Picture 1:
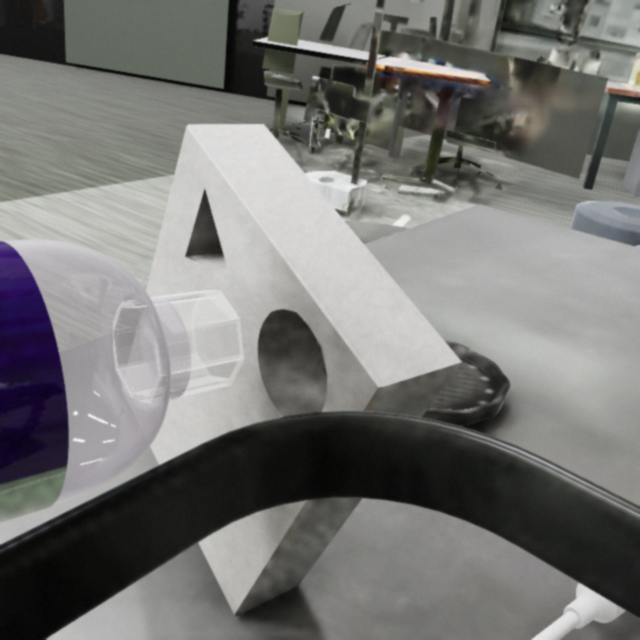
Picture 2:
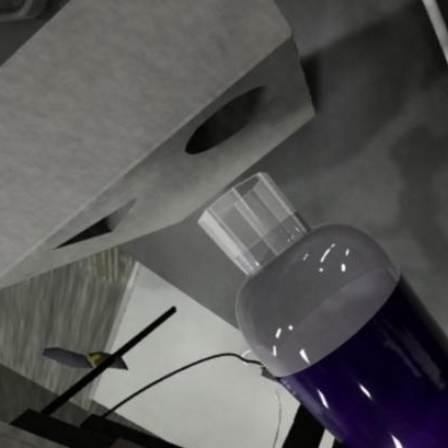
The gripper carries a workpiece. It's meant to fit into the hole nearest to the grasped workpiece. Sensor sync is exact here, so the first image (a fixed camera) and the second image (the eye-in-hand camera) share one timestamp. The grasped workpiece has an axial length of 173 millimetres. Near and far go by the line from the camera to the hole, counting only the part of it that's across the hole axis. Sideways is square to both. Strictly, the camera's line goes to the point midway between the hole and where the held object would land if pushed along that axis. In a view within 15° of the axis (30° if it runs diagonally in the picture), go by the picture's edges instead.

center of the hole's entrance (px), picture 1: (290, 366)
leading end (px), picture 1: (215, 337)
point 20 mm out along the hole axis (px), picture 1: (210, 387)
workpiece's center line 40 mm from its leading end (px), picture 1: (24, 371)
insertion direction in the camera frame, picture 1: [0.79, -0.17, 0.59]
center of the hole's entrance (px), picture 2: (230, 121)
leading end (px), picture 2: (233, 197)
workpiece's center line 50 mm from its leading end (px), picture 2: (350, 336)
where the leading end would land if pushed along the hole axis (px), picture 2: (193, 149)
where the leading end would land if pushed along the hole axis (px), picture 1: (267, 326)
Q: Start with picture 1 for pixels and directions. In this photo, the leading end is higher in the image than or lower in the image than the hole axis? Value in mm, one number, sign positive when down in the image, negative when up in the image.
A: -10.0
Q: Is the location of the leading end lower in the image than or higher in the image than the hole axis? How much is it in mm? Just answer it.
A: higher, 10.0 mm
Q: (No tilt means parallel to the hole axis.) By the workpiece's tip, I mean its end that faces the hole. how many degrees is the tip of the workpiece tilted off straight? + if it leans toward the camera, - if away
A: -4°
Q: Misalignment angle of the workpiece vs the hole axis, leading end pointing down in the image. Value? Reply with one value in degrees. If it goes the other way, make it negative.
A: +1
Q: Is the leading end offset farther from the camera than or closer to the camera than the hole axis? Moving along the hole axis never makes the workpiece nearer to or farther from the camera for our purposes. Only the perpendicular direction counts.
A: farther
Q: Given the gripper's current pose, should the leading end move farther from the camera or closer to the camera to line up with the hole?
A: closer
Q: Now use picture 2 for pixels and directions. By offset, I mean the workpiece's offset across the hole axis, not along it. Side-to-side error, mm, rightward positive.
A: -11.3 mm
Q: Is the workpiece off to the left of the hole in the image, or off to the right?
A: It's off to the left.
